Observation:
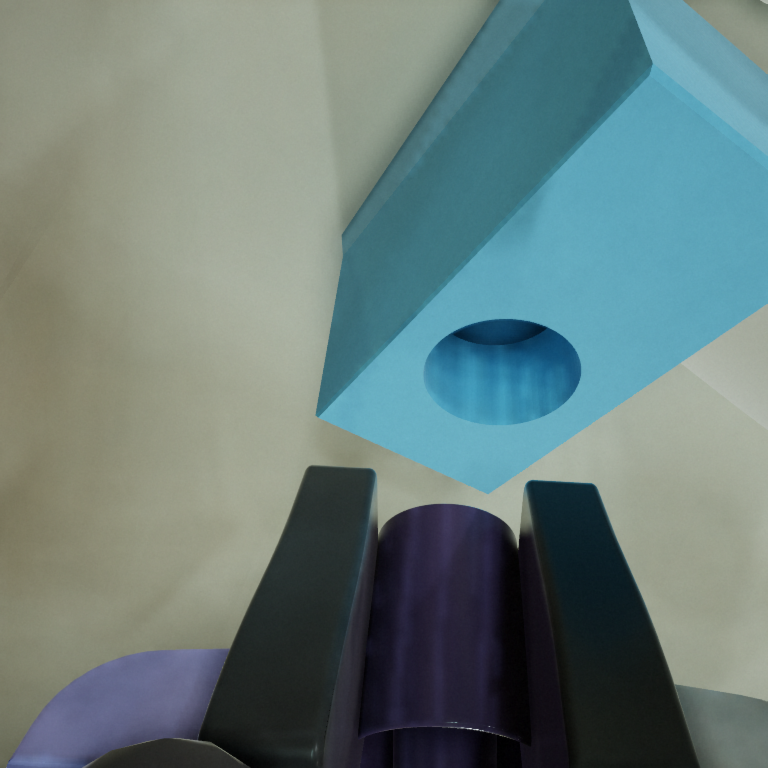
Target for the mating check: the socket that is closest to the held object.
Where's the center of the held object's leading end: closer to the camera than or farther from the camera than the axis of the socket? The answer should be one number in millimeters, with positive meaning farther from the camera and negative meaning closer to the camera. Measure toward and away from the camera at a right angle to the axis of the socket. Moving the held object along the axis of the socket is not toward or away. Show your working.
Leading end at (446, 541), socket at (501, 376)
Gap along the axis ≈ 27.7 mm
Pushed straight in, it lands at (449, 362)
Its miss has a component of 14.6 px closer to the camera
Scale that way ≈ 4.98 px/mm
Offset = 14.6 / 4.98 = 2.9 mm
So: -2.9
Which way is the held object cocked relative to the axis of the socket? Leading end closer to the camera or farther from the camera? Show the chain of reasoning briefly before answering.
If it were straight, the held object would be seen about 60° from end-on
It's seen about 58° from end-on
Its rear end leans 60 - 58 = 2° closer to the camera, so its leading end points farther from the camera
So: farther
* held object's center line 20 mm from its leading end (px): (444, 728)
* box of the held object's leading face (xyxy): [377, 501, 516, 576]
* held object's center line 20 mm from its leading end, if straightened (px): (443, 730)
